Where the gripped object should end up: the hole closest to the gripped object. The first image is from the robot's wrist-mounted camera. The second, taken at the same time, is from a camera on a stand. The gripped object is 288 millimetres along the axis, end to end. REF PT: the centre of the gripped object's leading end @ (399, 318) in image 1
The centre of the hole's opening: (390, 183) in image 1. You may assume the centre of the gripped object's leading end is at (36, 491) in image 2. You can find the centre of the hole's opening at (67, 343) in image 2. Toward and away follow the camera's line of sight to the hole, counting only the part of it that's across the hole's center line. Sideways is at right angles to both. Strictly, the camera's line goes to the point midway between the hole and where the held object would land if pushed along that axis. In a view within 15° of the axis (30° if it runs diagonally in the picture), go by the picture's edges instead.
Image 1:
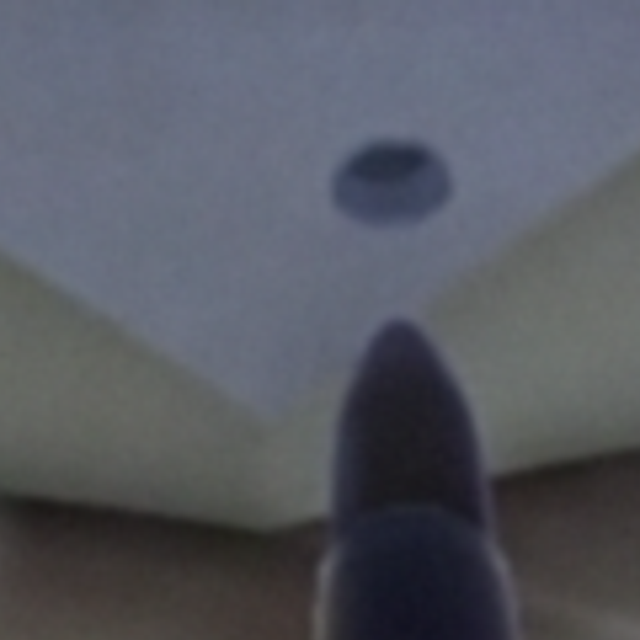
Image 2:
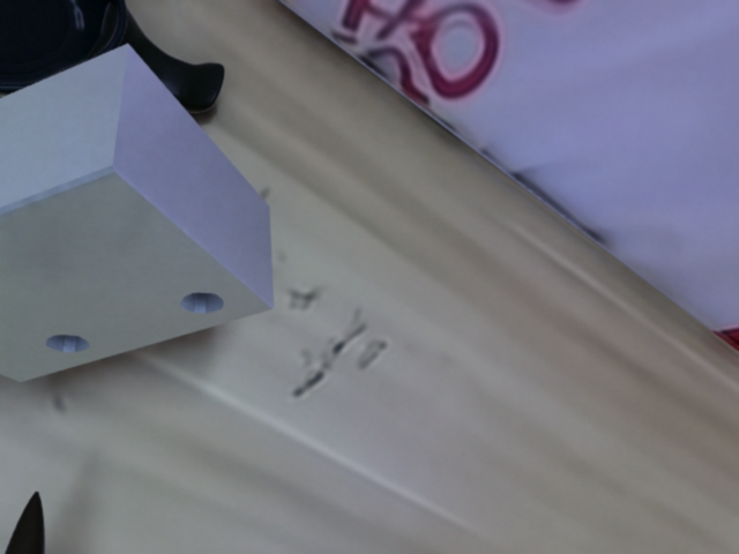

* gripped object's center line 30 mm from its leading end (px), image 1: (411, 528)
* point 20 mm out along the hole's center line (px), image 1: (409, 285)
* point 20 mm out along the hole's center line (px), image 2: (54, 435)
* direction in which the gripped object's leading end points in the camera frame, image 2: [-0.09, -0.84, 0.54]
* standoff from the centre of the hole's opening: 31.4 mm
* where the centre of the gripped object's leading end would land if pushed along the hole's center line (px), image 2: (60, 337)
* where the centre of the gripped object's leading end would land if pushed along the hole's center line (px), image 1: (369, 153)

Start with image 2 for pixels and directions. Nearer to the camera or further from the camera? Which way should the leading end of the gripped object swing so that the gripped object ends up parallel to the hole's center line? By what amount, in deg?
nearer, 1°

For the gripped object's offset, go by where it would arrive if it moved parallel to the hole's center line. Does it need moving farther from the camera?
Yes.

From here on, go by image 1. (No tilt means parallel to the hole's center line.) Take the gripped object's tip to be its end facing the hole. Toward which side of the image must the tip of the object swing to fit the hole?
Left

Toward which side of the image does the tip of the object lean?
Right
